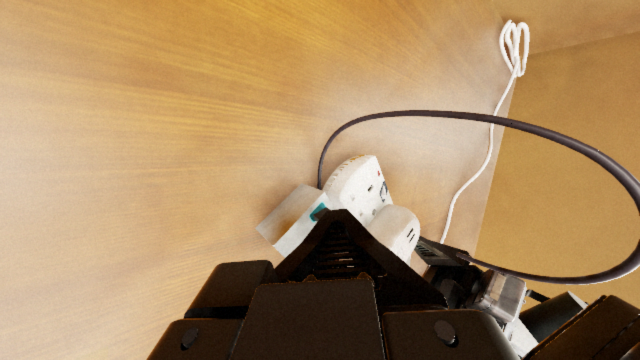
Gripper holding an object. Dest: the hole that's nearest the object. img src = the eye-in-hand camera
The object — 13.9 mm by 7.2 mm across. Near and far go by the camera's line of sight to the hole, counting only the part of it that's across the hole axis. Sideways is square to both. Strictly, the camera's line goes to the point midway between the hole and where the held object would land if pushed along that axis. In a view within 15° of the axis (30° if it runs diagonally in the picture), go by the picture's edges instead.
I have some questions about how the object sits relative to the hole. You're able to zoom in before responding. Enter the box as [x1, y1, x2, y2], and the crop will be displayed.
[270, 150, 370, 250]
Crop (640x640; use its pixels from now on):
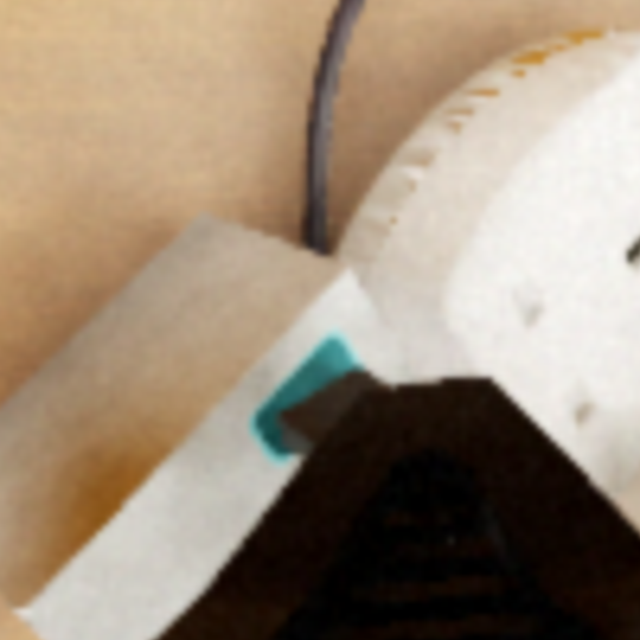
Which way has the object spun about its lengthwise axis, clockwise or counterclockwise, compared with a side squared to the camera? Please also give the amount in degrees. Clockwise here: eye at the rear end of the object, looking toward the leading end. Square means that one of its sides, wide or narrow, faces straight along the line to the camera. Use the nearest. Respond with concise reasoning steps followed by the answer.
Across its leading end, its midline runs from (279, 431) to (362, 379)
Square to the camera, that would run from (292, 449) to (351, 361)
So it's rolled about 32° clockwise
So: Clockwise, 32°
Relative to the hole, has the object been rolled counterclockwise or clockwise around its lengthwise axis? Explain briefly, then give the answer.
Across its leading end, its midline runs from (279, 431) to (362, 379)
Matched to the hole, that would run from (284, 441) to (358, 369)
So it's rolled about 16° clockwise
So: Clockwise
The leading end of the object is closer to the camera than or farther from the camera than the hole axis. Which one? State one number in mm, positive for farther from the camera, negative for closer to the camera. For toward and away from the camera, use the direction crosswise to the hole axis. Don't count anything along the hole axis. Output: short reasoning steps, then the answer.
Leading end at (322, 405), hole at (308, 396)
Gap along the axis ≈ 4.9 mm
Pushed straight in, it lands at (295, 391)
Its miss has a component of 13.5 px closer to the camera
Scale that way ≈ 6.19 px/mm
Offset = 13.5 / 6.19 = 2.2 mm
So: -2.2
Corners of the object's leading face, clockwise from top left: (275, 415), (359, 364), (366, 395), (283, 446)
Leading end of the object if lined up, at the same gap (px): (334, 410)
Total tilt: 6°
